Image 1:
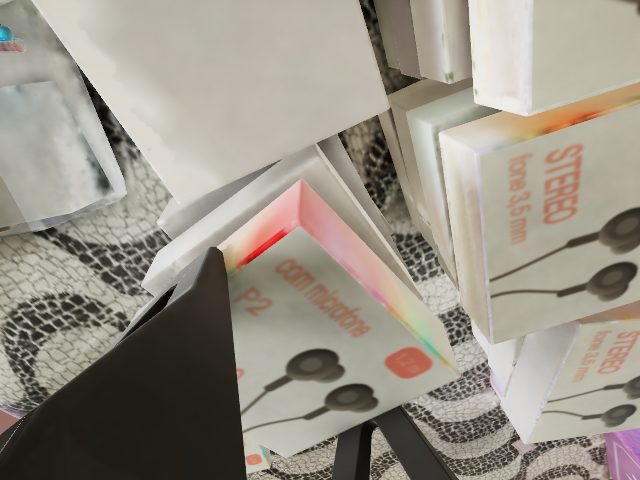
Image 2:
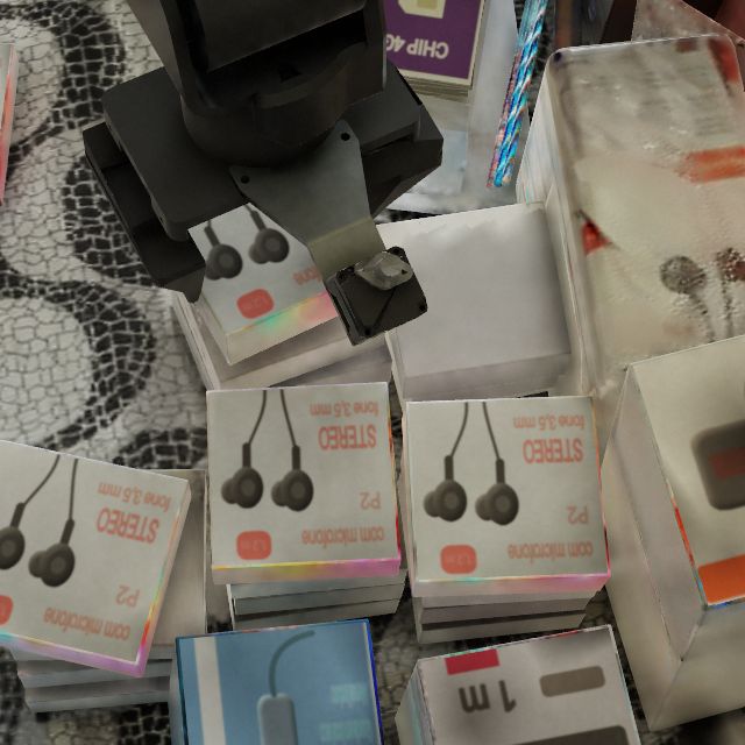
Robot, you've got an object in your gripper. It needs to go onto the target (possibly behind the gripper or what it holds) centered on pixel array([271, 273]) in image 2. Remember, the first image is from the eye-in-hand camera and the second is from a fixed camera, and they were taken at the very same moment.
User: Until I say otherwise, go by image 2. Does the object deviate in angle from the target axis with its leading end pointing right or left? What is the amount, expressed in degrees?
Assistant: 3 degrees right

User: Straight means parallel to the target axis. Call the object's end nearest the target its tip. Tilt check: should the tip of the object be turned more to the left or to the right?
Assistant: left

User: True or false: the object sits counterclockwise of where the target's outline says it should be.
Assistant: True.

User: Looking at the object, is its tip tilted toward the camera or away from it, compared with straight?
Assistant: toward

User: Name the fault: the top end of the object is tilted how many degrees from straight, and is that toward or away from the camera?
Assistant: 7 degrees away from the camera
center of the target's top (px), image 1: (292, 293)
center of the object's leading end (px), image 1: (294, 317)
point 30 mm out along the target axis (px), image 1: (297, 355)
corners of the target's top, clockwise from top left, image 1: (140, 286), (318, 156), (423, 299), (273, 388)
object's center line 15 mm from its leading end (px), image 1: (292, 352)
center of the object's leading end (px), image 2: (271, 260)
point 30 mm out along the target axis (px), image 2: (272, 242)
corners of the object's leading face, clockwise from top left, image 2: (152, 230), (310, 161), (393, 291), (229, 366)
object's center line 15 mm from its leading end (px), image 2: (269, 240)
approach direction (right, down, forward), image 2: [-0.05, 0.38, 0.92]
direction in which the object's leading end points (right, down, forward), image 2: [0.00, 0.49, 0.87]
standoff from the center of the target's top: 13 mm
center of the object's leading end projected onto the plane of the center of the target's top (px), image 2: (271, 273)
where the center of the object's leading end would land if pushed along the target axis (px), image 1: (292, 294)
